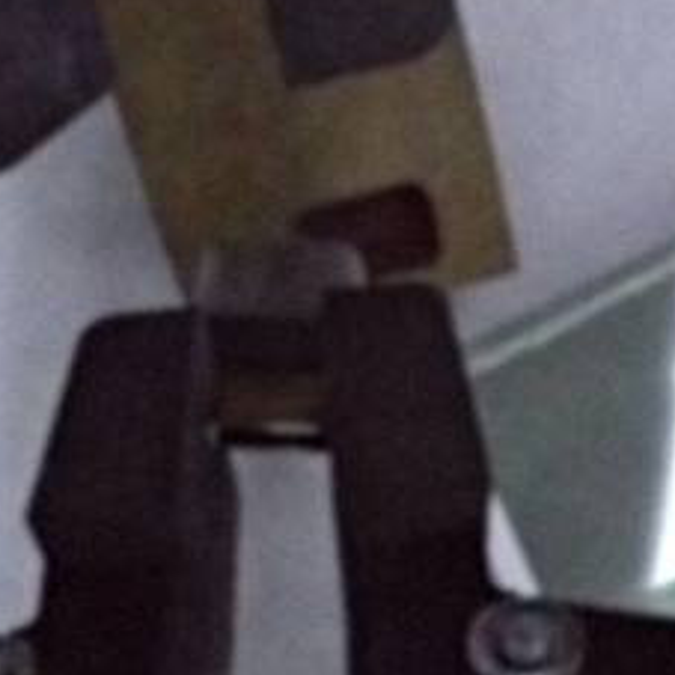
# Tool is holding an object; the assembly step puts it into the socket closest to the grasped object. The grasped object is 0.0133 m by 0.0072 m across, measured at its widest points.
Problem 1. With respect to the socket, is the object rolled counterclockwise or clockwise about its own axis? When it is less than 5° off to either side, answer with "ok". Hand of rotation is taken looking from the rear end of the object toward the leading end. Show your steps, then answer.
Across its leading end, its midline runs from (206,273) to (359,282)
Matched to the socket, that would run from (209,296) to (357,258)
So it's rolled about 19° clockwise
Answer: Clockwise
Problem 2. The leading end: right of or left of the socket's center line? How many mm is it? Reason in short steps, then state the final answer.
Leading end at (282,277), socket at (368,238)
Gap along the axis ≈ 33.2 mm
Pushed straight in, it lands at (290,179)
Its miss has a component of 73.3 px left
Scale that way ≈ 8.15 px/mm
Offset = 73.3 / 8.15 = 9.0 mm
Answer: 9.0 mm left
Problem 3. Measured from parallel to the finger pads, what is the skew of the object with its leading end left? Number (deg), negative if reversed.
0
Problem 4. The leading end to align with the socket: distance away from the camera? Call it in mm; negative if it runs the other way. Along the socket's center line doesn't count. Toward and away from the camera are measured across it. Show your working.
Leading end at (282,277), socket at (368,238)
Gap along the axis ≈ 33.2 mm
Pushed straight in, it lands at (290,179)
Its miss has a component of 64.9 px towards the camera
Scale that way ≈ 7.81 px/mm
Offset = 64.9 / 7.81 = 8.3 mm
Answer: 8.3
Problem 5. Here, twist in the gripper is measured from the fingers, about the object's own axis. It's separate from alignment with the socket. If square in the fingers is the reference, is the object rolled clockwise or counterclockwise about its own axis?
Clockwise
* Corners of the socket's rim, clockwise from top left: (287,213), (426,176), (447,262), (312,298)
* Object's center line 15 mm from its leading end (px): (277,357)
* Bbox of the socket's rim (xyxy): [287, 176, 447, 298]
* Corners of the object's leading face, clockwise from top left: (206,234), (362,242), (355,320), (205,311)
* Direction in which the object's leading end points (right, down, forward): [0.07, -0.35, 0.94]
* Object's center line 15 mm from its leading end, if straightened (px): (276,354)
